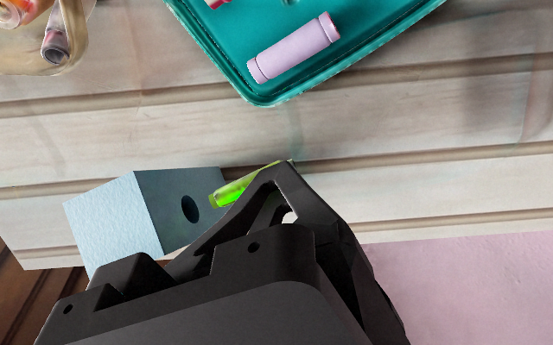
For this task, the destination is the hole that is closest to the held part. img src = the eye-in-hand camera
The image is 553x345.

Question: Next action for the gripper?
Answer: Swing the held part's rear end 9.5° nearer to the camera, pivoting on its leading end. Shift the held part 6 mm further from the camera. Then slide it straight in.
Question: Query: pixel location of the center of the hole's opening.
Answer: (190, 209)
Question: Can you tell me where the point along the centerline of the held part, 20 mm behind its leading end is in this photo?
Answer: (250, 185)
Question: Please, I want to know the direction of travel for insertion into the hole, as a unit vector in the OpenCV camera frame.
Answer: [-0.90, 0.37, 0.25]
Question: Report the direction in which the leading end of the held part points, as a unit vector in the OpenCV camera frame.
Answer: [-0.92, 0.39, 0.09]
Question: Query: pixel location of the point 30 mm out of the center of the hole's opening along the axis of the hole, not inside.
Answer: (244, 187)
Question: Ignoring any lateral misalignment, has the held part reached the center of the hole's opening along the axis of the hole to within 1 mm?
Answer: no
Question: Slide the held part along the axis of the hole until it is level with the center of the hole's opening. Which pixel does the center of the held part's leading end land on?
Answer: (185, 213)
